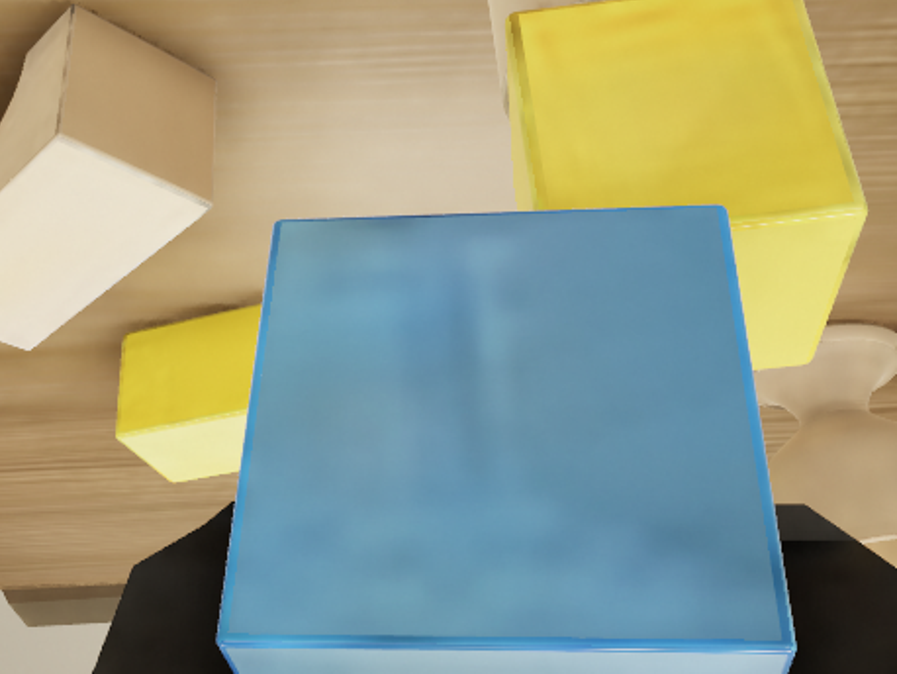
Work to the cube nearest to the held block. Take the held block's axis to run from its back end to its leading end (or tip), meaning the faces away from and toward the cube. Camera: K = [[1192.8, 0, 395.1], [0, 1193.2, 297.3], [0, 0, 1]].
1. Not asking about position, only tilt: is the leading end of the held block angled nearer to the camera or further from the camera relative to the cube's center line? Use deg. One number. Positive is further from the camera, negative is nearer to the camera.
8
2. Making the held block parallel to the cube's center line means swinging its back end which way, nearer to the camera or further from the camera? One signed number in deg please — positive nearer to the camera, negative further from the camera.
-8
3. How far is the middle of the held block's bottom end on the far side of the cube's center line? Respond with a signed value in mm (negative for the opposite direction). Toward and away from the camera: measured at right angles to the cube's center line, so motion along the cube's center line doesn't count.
-11
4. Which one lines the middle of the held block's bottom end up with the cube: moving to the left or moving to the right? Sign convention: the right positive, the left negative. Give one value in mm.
18
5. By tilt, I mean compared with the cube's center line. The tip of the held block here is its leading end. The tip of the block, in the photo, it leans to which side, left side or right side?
right
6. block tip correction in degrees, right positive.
-5
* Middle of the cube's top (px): (688, 313)
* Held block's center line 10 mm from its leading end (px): (512, 556)
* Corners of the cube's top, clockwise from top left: (534, 247), (875, 207), (815, 367), (541, 397)
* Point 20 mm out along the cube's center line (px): (731, 505)
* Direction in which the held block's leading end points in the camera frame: [0.06, -0.79, 0.62]
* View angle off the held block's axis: 59°
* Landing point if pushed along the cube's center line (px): (493, 289)
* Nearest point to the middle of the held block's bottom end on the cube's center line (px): (722, 467)
